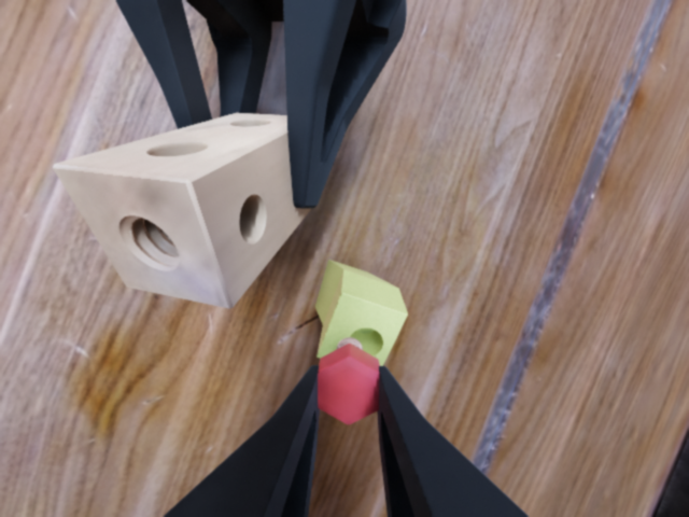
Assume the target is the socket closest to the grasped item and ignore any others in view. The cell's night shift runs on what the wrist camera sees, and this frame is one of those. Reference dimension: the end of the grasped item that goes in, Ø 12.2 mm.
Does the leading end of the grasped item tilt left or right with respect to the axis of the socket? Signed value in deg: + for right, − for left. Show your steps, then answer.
Leading end at [349, 349]
30 mm back along its center line: [349, 386]
If it were straight, that would be at [348, 401]
The difference has a component of 1.3 px right
At about 2.76 px/mm, that's 1.3 / 2.76 = 0.5 mm
Its tail end leans asin(0.5 / 30) = 1° that way, so its leading end points left
=> -1

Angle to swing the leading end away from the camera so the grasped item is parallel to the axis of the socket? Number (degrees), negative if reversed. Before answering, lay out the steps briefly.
If it were straight, the grasped item would be seen about 37° from end-on
It's seen about 25° from end-on
Its tail end leans 37 - 25 = 12° towards the camera, so its leading end points away from the camera
=> -12
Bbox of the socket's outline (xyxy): [348, 328, 383, 357]
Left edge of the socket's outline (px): [348, 342]
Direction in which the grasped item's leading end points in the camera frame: [0.03, -0.12, 0.99]
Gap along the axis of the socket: 4.4 mm
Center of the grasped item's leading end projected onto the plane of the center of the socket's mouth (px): [349, 343]
